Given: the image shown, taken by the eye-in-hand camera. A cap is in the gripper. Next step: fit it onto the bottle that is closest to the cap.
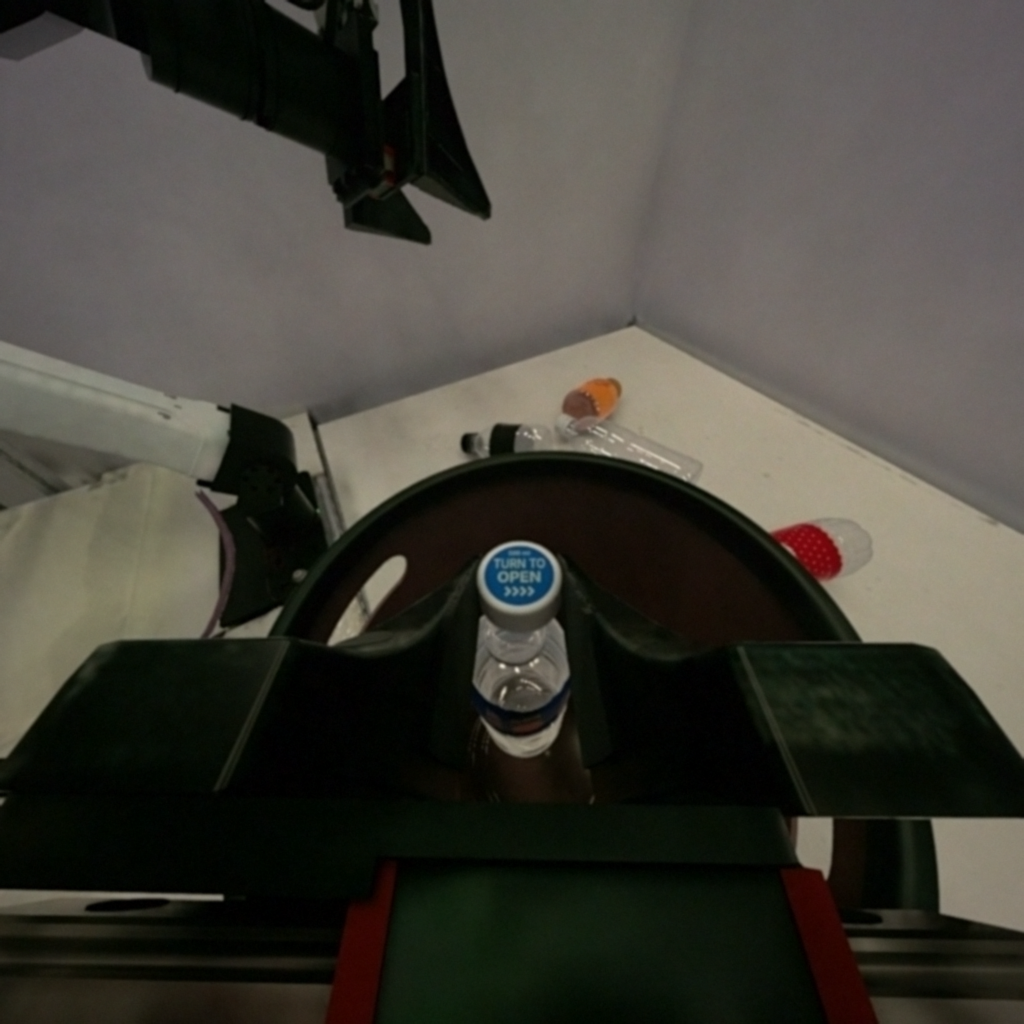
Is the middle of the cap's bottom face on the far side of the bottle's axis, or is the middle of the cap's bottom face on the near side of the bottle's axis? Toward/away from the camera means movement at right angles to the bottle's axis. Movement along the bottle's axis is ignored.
near side
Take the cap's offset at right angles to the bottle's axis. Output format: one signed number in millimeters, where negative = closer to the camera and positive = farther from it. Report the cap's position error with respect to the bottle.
-4
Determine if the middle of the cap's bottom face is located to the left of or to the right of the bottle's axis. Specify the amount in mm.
4 mm right
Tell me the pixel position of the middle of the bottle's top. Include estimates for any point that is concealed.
(513, 618)
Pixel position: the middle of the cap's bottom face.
(520, 595)
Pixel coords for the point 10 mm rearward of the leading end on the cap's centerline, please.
(519, 581)
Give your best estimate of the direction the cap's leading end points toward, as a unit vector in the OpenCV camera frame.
[0.04, 0.67, 0.74]
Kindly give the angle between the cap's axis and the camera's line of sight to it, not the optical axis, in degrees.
29
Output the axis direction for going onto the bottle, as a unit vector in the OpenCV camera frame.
[0.05, 0.65, 0.76]
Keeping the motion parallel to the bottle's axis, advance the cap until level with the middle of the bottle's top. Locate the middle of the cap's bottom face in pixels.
(522, 626)
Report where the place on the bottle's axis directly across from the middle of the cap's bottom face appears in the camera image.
(509, 586)
